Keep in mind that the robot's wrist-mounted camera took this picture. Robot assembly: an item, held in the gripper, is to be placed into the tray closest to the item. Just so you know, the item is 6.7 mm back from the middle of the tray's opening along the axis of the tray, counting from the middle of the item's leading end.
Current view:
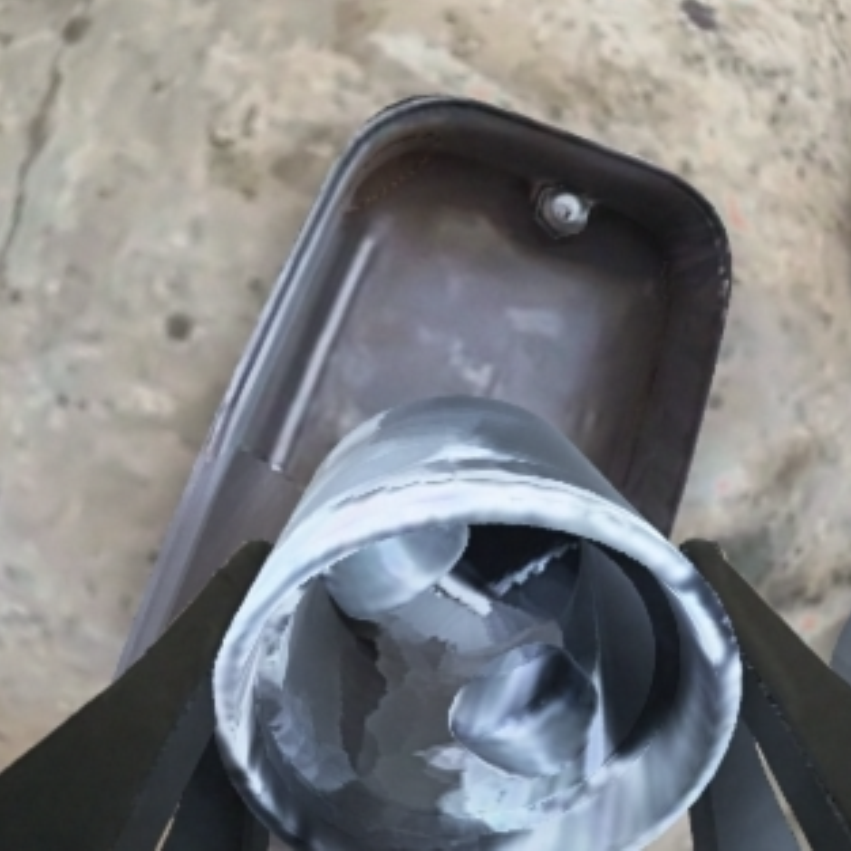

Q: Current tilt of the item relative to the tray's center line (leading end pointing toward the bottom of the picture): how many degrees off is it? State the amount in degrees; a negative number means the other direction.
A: -11
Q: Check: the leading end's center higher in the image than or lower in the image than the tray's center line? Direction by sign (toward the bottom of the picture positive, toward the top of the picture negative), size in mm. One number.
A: +3
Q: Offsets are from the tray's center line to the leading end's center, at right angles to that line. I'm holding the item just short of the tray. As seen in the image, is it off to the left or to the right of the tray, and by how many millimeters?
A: To the right, 3 mm
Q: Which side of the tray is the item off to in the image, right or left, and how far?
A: Right, 3 mm
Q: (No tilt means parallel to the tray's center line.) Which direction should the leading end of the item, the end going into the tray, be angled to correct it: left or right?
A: left
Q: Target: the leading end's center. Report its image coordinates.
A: (449, 544)
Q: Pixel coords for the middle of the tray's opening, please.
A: (429, 520)
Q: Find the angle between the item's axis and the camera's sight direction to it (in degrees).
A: 23°
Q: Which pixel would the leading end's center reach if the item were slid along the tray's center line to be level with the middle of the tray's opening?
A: (445, 537)
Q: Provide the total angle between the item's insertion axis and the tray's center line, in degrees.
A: 14°
